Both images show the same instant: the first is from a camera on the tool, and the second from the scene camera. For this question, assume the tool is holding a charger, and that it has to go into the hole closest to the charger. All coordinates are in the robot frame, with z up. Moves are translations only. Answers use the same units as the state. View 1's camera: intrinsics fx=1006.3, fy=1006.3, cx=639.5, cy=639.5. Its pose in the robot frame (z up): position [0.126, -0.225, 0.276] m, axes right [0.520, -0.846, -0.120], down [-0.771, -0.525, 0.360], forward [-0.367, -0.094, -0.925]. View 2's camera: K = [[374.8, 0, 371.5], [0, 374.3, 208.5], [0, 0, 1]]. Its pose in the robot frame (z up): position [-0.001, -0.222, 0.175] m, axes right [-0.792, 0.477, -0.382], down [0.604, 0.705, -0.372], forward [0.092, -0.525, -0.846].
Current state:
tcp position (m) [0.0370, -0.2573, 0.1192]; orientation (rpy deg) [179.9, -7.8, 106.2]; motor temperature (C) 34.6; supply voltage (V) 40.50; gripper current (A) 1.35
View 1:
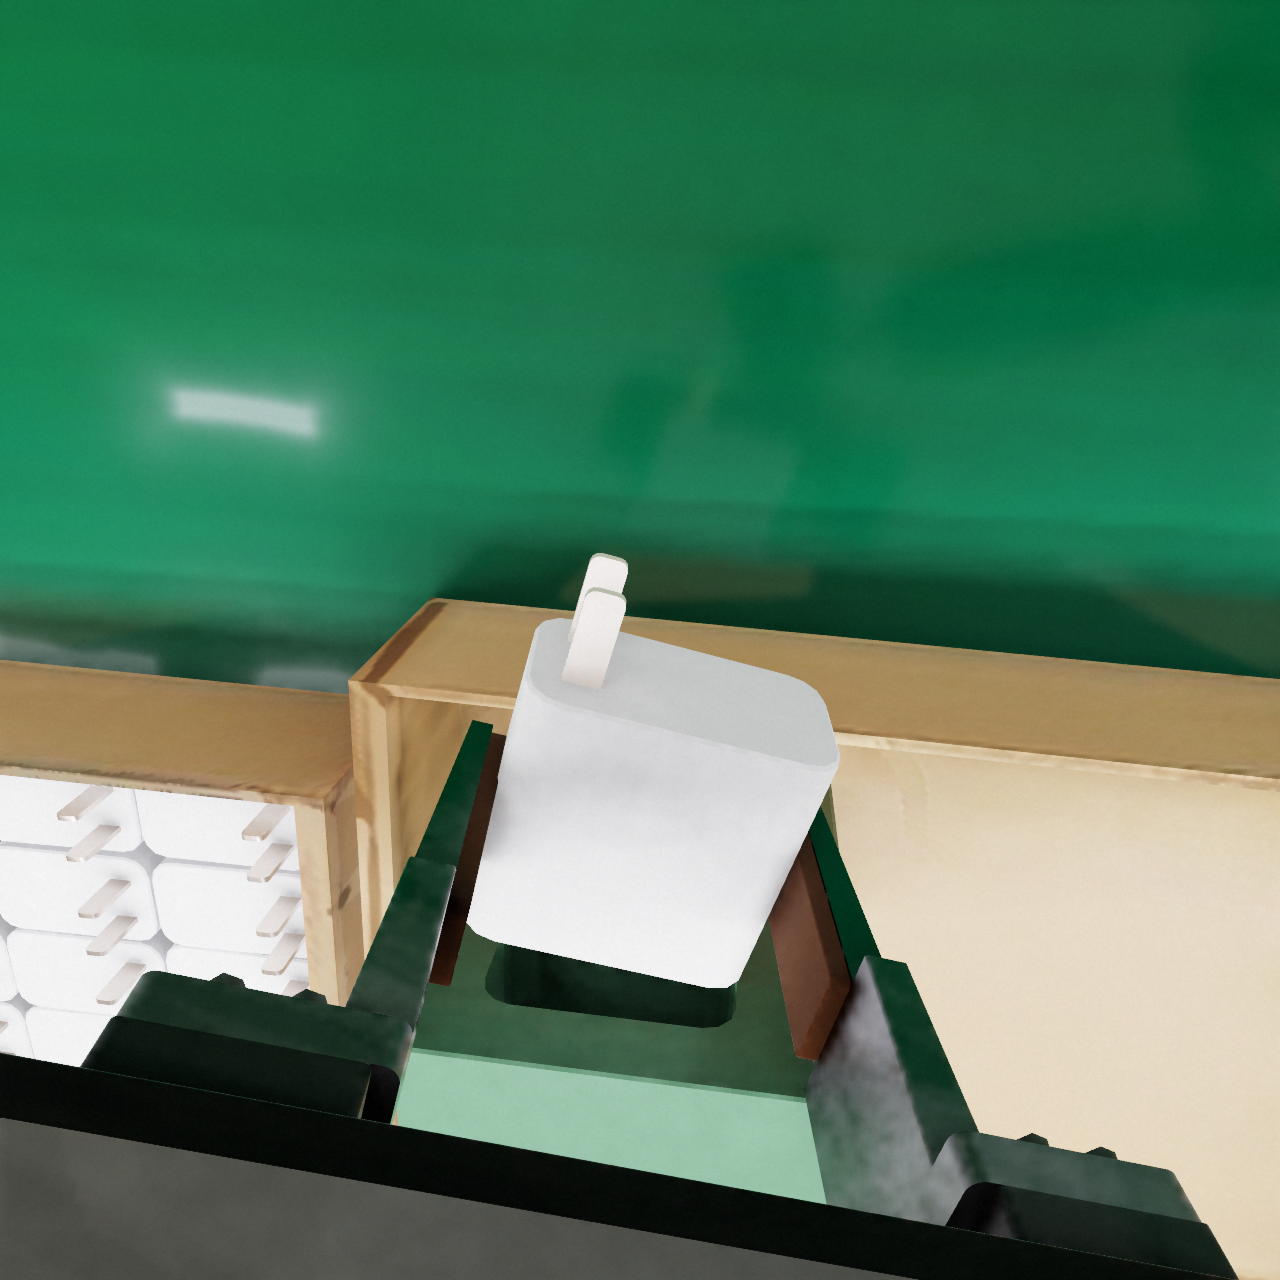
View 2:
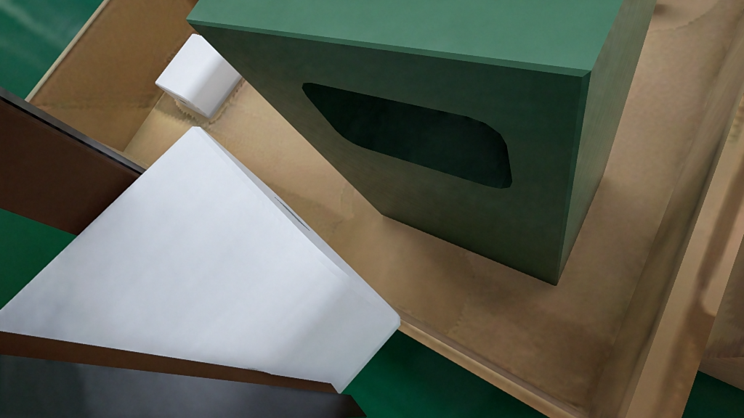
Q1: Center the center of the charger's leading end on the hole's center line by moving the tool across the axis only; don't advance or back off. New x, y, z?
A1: [0.0370, -0.2573, 0.0989]
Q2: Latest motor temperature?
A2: 34.6 C
